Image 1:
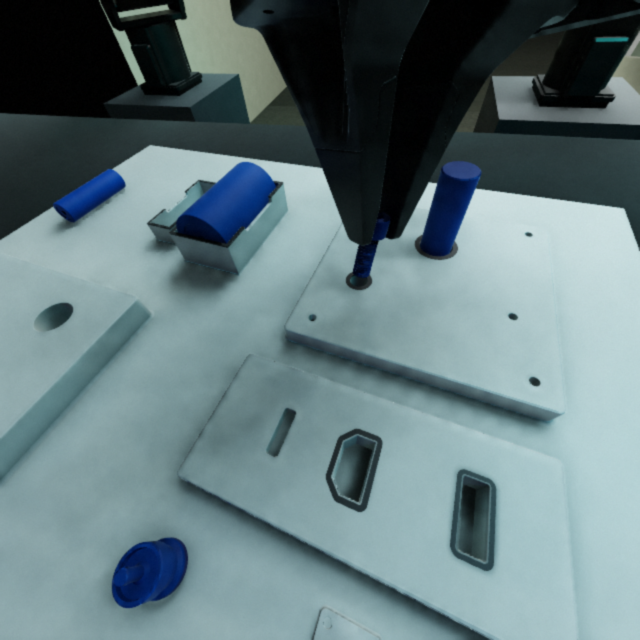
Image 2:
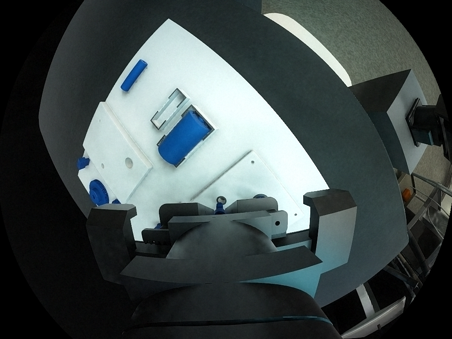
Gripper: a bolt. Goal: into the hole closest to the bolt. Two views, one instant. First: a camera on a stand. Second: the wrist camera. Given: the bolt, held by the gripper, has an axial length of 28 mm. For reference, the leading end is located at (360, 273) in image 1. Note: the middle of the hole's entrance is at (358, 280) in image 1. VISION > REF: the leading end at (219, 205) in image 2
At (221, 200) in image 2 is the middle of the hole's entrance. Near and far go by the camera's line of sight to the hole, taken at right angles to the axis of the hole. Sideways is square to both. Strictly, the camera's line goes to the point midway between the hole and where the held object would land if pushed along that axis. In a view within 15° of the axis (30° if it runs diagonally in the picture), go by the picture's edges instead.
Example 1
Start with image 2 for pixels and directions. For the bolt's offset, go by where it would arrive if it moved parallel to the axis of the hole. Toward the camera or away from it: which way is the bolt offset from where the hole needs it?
Away
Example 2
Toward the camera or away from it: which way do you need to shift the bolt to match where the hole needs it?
Toward
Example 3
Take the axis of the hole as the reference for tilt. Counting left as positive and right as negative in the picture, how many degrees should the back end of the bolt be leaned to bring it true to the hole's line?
10°
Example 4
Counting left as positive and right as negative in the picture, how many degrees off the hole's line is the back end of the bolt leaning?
-10°
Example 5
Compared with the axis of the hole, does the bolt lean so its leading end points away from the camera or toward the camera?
away
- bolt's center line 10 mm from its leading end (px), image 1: (365, 255)
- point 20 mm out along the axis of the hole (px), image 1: (361, 248)
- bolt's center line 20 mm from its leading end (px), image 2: (219, 212)
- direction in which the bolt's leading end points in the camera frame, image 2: [-0.05, -0.21, 0.98]
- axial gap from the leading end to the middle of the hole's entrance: 7.3 mm
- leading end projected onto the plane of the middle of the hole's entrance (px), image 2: (220, 202)
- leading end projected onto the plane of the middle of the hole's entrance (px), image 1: (360, 284)
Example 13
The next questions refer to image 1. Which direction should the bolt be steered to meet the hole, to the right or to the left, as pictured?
It should be steered to the left.
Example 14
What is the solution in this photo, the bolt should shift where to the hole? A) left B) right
A
